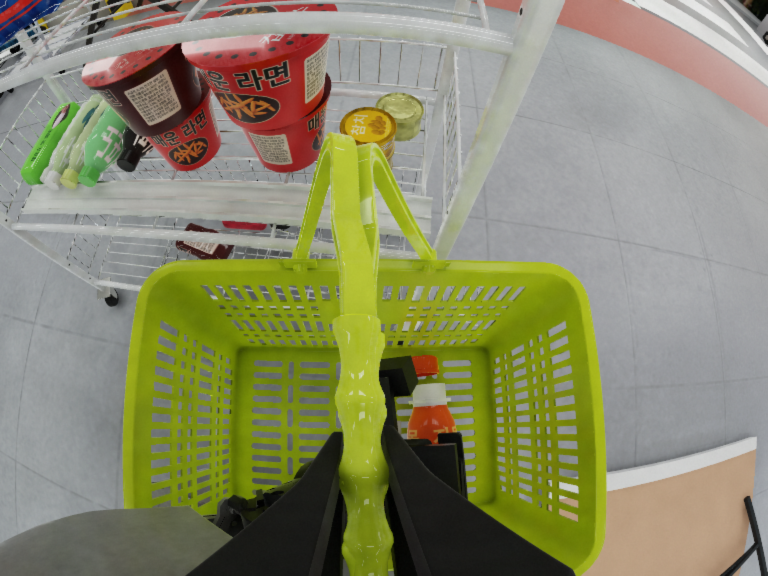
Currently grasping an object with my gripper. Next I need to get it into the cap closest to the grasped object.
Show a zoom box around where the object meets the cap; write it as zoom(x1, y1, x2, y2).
zoom(370, 330, 490, 450)
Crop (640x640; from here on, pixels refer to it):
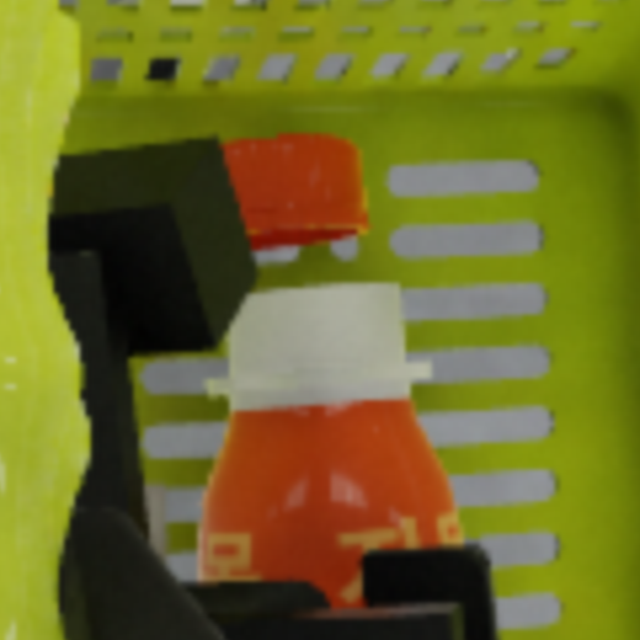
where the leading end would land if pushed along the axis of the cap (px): [306, 233]
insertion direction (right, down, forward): [-0.07, -0.94, 0.34]
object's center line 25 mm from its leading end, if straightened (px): [323, 420]
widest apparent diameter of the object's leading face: 175 px
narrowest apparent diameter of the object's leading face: 11 px
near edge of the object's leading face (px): [312, 286]
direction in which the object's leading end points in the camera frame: [-0.05, -0.94, 0.33]

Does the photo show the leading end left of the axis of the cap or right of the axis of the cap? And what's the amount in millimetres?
7.1 mm right

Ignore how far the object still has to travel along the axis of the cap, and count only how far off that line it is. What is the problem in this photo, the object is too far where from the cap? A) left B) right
B
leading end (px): [312, 292]
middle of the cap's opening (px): [270, 239]

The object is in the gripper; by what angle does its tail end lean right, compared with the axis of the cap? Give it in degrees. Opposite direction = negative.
-1

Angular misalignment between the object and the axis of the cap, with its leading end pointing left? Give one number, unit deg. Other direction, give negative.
-1
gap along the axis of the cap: 11.7 mm
